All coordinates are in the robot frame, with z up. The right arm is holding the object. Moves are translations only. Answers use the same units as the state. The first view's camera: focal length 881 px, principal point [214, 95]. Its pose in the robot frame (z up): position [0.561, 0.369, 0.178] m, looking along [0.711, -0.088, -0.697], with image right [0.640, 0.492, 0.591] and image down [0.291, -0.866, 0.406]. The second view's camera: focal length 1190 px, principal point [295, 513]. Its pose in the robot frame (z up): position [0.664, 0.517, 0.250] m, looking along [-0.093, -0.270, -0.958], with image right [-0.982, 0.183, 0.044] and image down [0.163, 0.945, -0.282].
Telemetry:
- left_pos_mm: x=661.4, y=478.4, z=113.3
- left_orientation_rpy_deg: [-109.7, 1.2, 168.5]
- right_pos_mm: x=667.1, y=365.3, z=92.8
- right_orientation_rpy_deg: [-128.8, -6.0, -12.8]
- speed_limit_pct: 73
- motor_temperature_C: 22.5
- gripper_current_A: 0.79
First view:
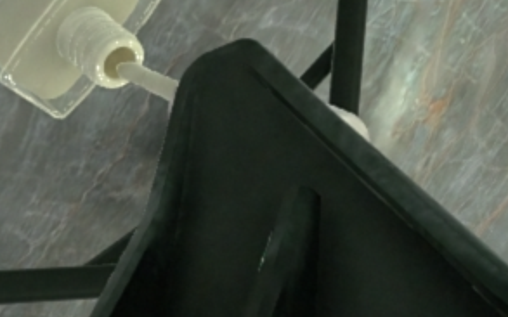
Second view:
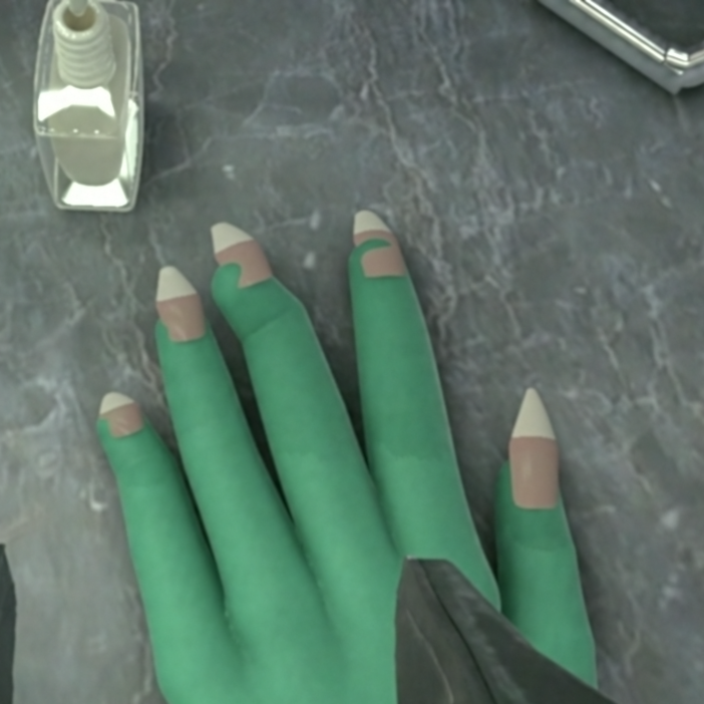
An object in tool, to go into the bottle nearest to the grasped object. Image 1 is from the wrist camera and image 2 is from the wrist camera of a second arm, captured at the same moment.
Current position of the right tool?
x=667.1, y=365.3, z=92.8
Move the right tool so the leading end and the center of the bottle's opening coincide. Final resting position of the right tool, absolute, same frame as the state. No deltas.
x=667.3, y=365.6, z=91.6
